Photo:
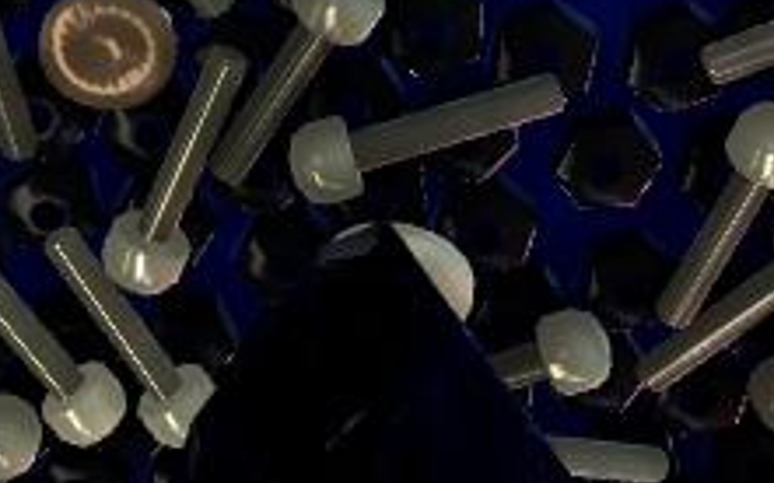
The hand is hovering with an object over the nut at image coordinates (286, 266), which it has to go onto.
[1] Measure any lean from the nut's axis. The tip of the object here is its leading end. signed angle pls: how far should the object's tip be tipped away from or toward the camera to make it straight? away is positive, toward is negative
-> +14°
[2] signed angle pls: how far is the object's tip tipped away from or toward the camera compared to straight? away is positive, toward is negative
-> -14°
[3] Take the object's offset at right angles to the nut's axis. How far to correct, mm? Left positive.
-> 8.4 mm
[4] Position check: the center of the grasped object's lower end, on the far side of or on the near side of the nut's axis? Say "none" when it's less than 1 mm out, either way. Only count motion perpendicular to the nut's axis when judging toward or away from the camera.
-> near side
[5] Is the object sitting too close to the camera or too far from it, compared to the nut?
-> Too close
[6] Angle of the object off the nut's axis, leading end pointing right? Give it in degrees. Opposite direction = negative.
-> 11
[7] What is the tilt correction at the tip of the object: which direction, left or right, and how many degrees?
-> Left, 11°
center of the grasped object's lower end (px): (397, 274)
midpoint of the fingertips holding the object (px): (401, 308)
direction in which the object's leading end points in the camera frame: [0.19, -0.64, 0.74]
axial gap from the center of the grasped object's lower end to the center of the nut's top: 0.0036 m
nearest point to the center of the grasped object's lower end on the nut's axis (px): (286, 293)
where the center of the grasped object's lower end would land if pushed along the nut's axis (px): (394, 247)
